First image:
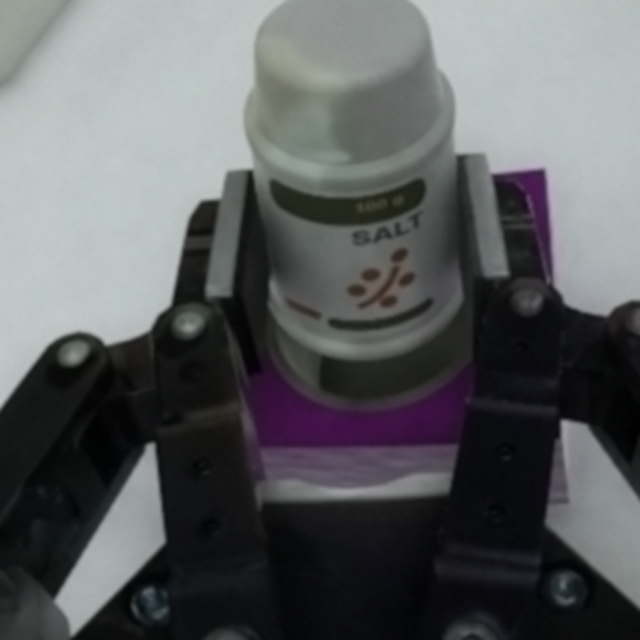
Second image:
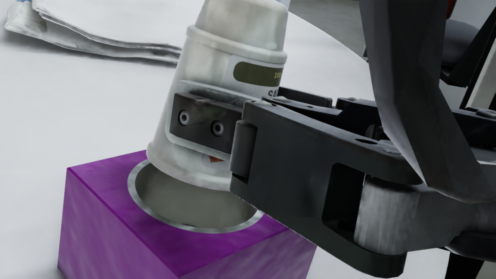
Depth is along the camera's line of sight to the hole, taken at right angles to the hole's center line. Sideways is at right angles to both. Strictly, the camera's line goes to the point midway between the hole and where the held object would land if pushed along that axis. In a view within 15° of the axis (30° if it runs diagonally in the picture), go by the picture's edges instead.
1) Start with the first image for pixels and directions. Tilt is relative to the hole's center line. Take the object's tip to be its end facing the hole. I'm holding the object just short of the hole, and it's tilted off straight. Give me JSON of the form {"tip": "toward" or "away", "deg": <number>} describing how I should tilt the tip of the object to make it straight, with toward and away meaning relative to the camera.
{"tip": "away", "deg": 2}
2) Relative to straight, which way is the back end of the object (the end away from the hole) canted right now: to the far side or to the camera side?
Far side
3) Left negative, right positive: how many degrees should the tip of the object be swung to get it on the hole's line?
12°
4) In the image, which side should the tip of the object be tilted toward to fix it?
Right
